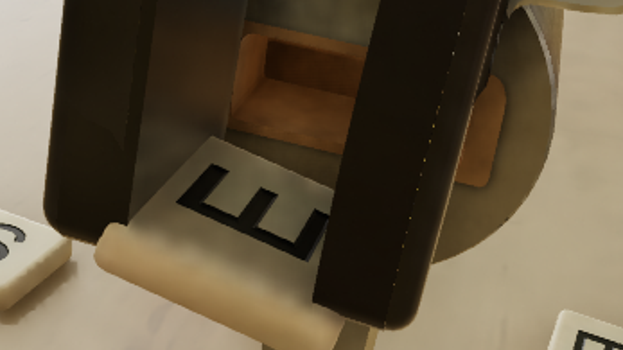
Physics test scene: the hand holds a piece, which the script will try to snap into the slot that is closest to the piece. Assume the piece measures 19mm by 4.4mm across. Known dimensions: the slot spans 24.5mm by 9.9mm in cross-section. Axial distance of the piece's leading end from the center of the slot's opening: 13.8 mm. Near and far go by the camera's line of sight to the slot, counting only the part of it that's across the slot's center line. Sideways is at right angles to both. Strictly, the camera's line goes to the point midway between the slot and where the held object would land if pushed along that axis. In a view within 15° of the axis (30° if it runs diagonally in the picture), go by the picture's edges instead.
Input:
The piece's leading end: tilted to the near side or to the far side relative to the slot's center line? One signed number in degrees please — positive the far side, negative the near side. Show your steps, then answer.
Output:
Leading end at (285, 187)
10 mm back along its center line: (250, 237)
If it were straight, that would be at (249, 246)
The difference has a component of 7.7 px to the near side
At about 10.26 px/mm, that's 7.7 / 10.26 = 0.8 mm
Its back end leans asin(0.8 / 10) = 5° that way, so its leading end points to the far side
So: +5
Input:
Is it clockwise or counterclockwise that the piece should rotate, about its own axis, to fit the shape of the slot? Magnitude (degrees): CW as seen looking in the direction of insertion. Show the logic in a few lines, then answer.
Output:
Across its leading end, its midline runs from (189, 144) to (381, 230)
Matched to the slot, that would run from (185, 163) to (387, 212)
So it's rolled about 12° clockwise
So: 12 degrees counterclockwise
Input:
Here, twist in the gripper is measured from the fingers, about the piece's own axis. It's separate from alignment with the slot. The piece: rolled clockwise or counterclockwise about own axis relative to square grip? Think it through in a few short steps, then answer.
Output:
Across its leading end, its midline runs from (189, 144) to (381, 230)
Square in the fingers, that would run from (185, 159) to (386, 215)
So it's rolled about 9° clockwise
So: Clockwise
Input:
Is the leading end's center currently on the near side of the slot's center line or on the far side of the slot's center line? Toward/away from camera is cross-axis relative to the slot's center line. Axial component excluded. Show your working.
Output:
Leading end at (285, 187), slot at (350, 101)
Gap along the axis ≈ 13.8 mm
Pushed straight in, it lands at (323, 123)
Its miss has a component of 32.4 px to the far side
Scale that way ≈ 8.72 px/mm
Offset = 32.4 / 8.72 = 3.7 mm
So: Far side
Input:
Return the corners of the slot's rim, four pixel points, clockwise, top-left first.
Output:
(239, 30), (478, 83), (459, 171), (230, 117)
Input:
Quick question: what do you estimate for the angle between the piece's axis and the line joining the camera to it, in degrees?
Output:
29
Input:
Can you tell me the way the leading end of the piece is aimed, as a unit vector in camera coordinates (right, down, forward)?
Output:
[0.18, -0.29, 0.94]
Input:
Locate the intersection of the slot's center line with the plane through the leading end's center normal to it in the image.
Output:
(314, 163)
